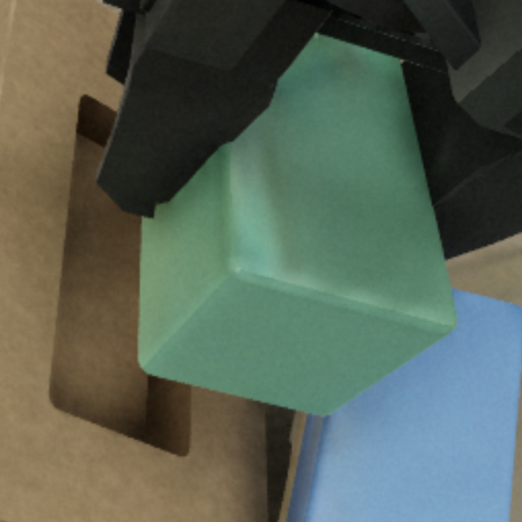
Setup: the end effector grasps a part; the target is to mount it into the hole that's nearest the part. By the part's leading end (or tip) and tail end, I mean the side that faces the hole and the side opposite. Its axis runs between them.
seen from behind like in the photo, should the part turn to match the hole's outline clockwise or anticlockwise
anticlockwise
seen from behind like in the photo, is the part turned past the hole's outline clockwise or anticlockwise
clockwise
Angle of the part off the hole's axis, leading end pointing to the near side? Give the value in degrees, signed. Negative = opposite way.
-15
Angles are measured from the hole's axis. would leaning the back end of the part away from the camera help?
yes
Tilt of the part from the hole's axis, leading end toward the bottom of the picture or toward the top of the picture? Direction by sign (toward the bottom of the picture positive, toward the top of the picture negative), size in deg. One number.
18
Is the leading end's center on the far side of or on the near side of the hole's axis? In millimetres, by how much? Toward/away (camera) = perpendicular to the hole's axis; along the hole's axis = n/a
far side, 0.1 mm
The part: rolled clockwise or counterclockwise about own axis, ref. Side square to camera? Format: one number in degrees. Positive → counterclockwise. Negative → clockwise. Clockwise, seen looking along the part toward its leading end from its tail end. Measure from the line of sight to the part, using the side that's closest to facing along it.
34
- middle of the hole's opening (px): [131, 265]
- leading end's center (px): [226, 225]
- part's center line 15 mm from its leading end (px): [271, 172]
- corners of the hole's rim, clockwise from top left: [79, 90], [195, 157], [189, 459], [46, 409]
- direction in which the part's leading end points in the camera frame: [-0.30, 0.57, 0.76]
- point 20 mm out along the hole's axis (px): [218, 229]
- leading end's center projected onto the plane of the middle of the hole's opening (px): [132, 264]
